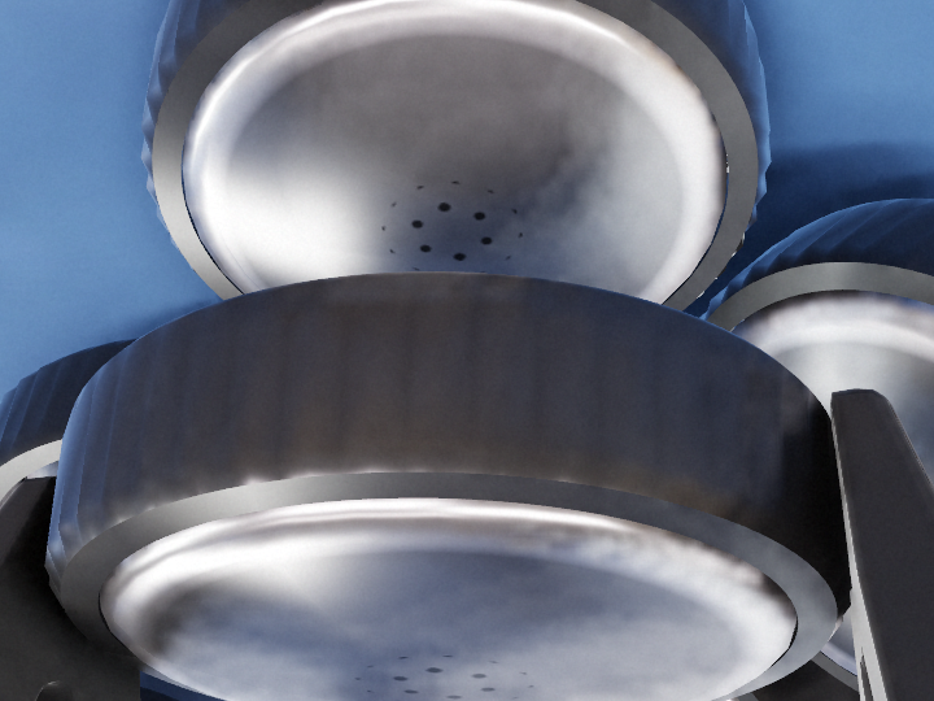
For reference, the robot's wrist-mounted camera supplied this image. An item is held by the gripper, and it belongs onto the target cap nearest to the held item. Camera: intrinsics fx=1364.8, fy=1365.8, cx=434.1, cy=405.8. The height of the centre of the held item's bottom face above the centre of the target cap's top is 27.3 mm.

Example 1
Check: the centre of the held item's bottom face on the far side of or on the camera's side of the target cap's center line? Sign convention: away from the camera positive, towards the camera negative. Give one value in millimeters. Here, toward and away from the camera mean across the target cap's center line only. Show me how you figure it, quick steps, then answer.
Leading end at (451, 474), target cap at (452, 233)
Gap along the axis ≈ 27.3 mm
Pushed straight on, it lands at (459, 214)
Its miss has a component of 19.6 px towards the camera
Scale that way ≈ 7.79 px/mm
Offset = 19.6 / 7.79 = 2.5 mm
=> -2.5
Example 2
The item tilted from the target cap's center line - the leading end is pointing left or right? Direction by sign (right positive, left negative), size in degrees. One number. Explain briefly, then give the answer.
Leading end at (451, 474)
10 mm back along its center line: (447, 598)
If it were straight, that would be at (447, 591)
The difference has a component of 0.1 px right
At about 13.77 px/mm, that's 0.1 / 13.77 = 0.0 mm
Its back end leans asin(0.0 / 10) = 0° that way
=> 0
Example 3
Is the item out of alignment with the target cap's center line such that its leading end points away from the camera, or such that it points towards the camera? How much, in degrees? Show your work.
If it were straight, the item would be seen about 57° from end-on
It's seen about 65° from end-on
Its back end leans 65 - 57 = 8° away from the camera, so its leading end points towards the camera
=> towards, 8 degrees
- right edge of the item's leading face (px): (826, 486)
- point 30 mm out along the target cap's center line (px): (442, 522)
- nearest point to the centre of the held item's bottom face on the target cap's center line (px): (443, 491)
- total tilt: 8 degrees
